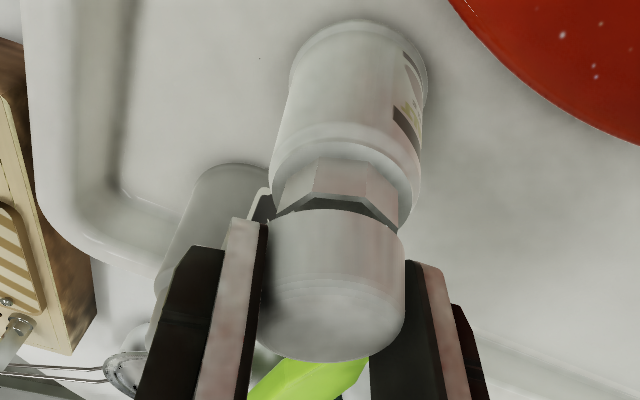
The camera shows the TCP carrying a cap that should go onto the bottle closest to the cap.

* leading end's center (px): (324, 262)
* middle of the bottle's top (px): (335, 238)
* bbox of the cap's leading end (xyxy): [245, 209, 404, 301]
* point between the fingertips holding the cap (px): (321, 267)
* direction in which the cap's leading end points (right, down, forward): [0.01, -0.73, 0.69]
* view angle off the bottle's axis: 48°
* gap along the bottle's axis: 4.9 mm
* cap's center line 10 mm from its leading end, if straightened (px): (317, 304)
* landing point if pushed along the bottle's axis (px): (327, 244)

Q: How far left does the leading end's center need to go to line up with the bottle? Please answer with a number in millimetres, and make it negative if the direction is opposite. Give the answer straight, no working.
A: -1.3

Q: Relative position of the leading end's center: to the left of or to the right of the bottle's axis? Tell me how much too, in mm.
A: 1.3 mm left

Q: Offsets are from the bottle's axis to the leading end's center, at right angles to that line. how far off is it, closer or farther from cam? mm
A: farther, 2.2 mm

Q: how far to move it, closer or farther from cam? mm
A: closer, 2.2 mm

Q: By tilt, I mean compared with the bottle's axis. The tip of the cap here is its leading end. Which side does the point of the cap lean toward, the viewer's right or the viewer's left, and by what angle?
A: The viewer's left, 7°

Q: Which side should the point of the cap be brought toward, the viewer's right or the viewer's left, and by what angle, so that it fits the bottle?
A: The viewer's right, 7°

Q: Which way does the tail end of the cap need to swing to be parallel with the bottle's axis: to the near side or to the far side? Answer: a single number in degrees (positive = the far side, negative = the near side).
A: -4

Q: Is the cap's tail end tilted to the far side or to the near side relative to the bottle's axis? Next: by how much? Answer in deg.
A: 4° to the far side
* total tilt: 8°
